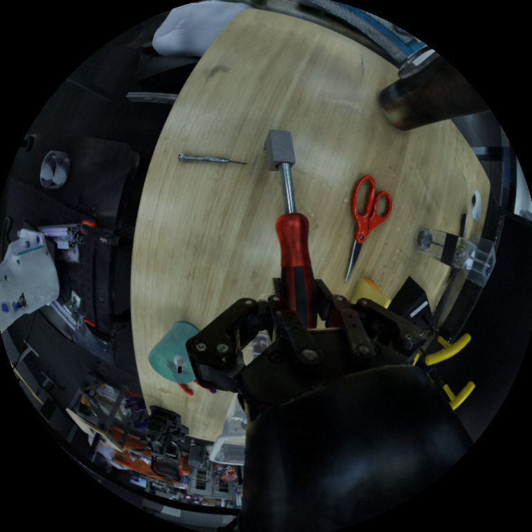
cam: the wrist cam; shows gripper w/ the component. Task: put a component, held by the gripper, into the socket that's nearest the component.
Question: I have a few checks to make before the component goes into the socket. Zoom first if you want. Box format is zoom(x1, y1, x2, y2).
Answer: zoom(220, 120, 320, 220)
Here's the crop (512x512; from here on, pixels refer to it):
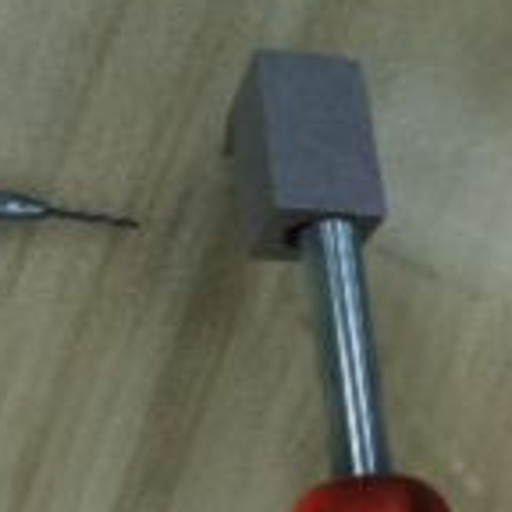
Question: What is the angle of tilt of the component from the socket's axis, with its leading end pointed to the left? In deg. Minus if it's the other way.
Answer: 0.6
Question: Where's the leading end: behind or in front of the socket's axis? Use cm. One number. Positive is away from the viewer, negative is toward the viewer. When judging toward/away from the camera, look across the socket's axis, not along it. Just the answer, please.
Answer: -0.7
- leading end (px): (328, 232)
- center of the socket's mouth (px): (312, 235)
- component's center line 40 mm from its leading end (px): (355, 437)
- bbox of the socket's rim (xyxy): [282, 220, 343, 249]
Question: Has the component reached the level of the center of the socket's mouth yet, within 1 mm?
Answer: no
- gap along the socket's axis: 0.3 cm
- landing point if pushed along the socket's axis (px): (326, 216)
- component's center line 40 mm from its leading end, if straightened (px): (353, 435)
